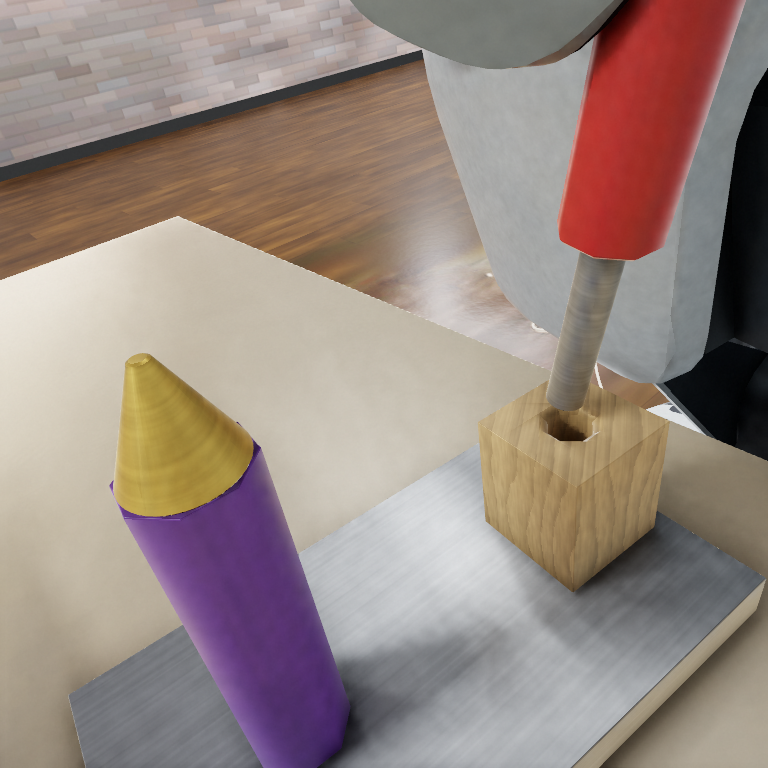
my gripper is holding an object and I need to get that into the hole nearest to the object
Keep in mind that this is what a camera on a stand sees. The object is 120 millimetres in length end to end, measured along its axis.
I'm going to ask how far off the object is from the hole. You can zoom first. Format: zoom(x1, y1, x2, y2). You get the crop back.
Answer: zoom(450, 260, 660, 470)
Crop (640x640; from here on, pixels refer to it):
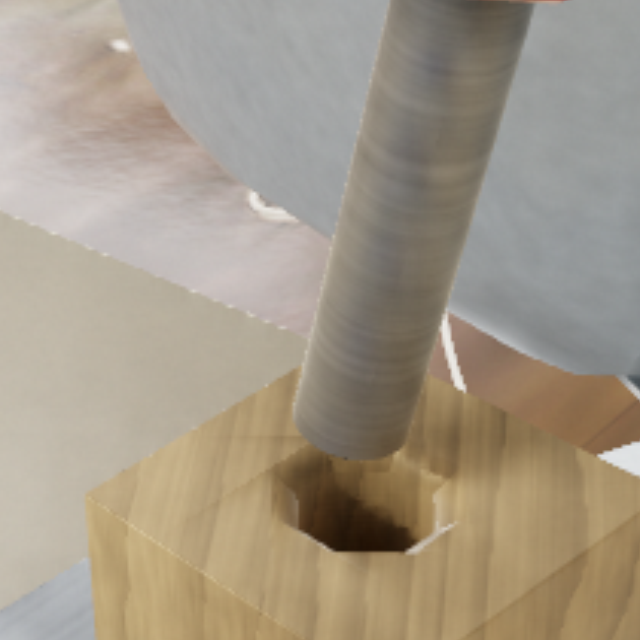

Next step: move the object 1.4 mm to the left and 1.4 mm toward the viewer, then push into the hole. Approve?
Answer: Not yet. That move goes the wrong way. Tilt the object's top 9.9 degrees to the left and 3.6 degrees away from the viewer, pivoting on its leading end. Shift the object 1.4 mm to the right and 1.4 mm toward the viewer. Then guide it straight in.
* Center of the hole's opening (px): (366,491)
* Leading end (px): (349,427)
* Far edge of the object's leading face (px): (350,390)
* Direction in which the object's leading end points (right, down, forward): [0.00, 0.76, 0.65]
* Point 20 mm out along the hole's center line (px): (373,265)
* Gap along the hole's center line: 5.0 mm
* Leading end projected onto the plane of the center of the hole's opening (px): (347,479)
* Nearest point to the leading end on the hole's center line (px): (368,438)
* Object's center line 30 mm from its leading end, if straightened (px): (357,59)
